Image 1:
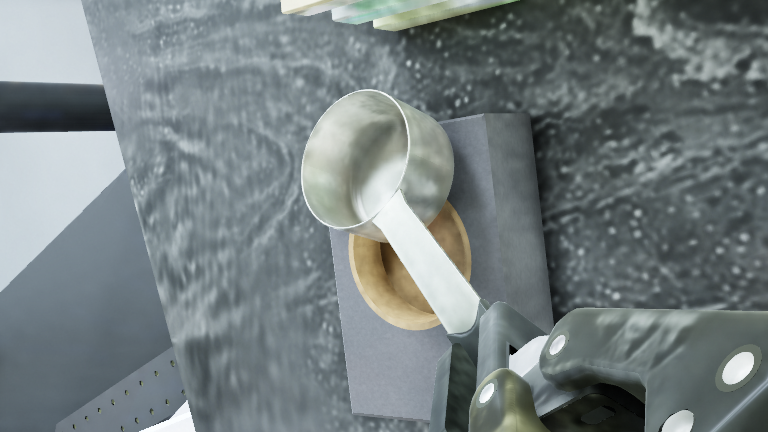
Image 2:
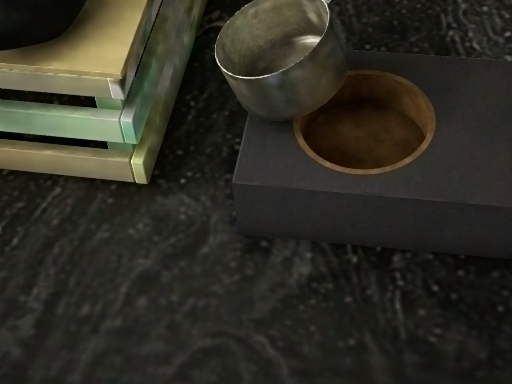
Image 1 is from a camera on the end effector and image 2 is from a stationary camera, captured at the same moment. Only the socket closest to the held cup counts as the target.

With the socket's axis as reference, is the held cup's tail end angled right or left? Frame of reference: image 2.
left
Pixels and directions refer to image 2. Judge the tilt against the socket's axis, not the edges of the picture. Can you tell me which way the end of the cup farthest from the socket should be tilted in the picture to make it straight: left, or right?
Right
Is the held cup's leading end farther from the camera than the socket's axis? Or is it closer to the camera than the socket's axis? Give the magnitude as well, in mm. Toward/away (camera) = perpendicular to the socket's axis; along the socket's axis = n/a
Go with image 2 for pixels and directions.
12 mm farther
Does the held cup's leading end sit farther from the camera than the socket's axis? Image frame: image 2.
yes
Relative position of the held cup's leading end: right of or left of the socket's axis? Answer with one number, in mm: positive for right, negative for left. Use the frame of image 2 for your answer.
-24
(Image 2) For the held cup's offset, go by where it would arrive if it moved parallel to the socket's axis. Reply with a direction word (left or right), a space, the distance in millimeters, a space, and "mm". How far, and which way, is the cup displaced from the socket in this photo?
left 24 mm
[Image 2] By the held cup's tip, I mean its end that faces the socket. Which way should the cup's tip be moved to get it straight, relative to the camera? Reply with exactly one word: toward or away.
away
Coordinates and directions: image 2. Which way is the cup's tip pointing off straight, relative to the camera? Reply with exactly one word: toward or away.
toward
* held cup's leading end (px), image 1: [402, 178]
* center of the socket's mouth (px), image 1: [406, 255]
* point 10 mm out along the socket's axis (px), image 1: [387, 259]
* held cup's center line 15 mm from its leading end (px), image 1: [372, 166]
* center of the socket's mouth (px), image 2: [363, 119]
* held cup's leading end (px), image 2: [296, 80]
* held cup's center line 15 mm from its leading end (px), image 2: [280, 50]
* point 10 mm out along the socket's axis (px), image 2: [363, 100]
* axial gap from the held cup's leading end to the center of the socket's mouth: 9 mm
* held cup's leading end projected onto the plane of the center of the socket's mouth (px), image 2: [297, 96]
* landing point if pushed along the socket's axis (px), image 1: [418, 176]
